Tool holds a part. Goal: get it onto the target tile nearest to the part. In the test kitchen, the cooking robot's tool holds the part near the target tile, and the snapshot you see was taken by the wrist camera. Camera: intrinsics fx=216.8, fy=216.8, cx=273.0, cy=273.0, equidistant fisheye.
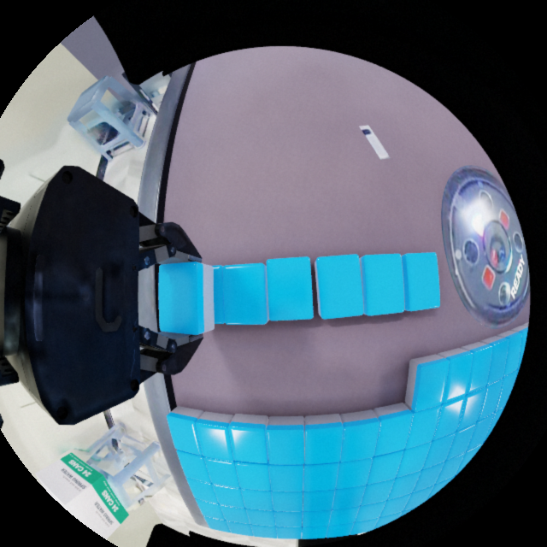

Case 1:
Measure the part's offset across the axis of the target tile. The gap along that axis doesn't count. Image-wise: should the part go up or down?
Up
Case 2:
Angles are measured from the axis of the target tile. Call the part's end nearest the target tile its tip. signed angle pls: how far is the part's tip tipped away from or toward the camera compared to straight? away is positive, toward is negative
-4.4°
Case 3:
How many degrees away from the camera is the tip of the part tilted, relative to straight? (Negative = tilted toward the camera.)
-4.4°
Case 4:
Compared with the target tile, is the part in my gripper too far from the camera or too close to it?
It's too far from the camera.
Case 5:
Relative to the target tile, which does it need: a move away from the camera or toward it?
toward
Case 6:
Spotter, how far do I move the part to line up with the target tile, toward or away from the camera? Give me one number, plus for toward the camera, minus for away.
+2.0 mm
